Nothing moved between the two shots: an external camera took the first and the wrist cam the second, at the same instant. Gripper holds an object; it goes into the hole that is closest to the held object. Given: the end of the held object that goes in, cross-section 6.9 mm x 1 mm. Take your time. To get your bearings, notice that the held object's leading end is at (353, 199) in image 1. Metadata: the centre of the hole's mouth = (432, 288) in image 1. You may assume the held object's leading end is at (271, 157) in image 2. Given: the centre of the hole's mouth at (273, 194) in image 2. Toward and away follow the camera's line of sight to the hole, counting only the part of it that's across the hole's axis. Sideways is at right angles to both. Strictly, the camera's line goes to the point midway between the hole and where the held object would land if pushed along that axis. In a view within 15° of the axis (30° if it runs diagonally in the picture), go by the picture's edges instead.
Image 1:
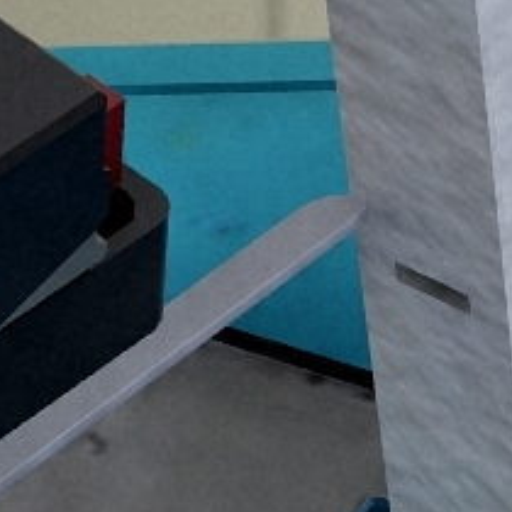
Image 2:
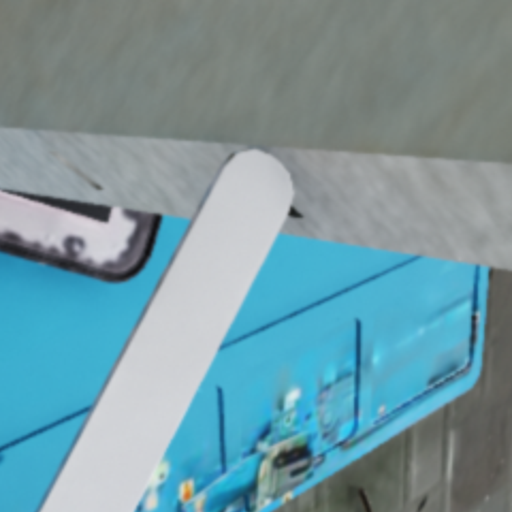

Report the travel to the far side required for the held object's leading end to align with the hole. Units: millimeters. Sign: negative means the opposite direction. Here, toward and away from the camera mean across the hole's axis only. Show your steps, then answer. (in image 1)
Image 1: leading end at (353, 199), hole at (432, 288)
Image 2: leading end at (271, 157), hole at (273, 194)
Let g be the gap along the axis, d the offset away from image 1's camera, and s the offset downward in image 1
s ≈ -9.2 mm
In image 1 it looks 0.8 mm out along the axis: 0.83 g + 0.55 d + 0.01 s = 0.8
In image 2 it looks -1.5 mm across the axis (right is positive): -1.0 d + 0.06 s = -1.5
Solving: g = 0.4 mm, d = 0.9 mm
Final answer: -0.9
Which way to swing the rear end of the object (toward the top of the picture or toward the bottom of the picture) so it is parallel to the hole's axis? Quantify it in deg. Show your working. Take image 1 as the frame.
Leading end at (353, 199)
30 mm back along its center line: (78, 401)
If it were straight, that would be at (76, 396)
The difference has a component of 5.9 px toward the bottom of the picture
At about 13.58 px/mm, that's 5.9 / 13.58 = 0.4 mm
Its rear end leans asin(0.4 / 30) = 1° that way, so its leading end points toward the top of the picture
Final answer: up, 1°
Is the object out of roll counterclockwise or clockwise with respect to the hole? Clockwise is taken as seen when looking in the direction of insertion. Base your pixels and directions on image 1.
counterclockwise
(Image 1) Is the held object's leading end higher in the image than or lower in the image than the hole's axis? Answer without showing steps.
higher
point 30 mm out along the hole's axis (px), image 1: (159, 489)
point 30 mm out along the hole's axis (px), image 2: (115, 501)
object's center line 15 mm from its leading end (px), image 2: (184, 324)
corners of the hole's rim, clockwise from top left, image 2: (239, 169), (255, 170), (305, 218), (290, 216)
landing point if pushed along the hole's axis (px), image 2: (274, 152)
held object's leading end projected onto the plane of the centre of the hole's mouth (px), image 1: (357, 196)
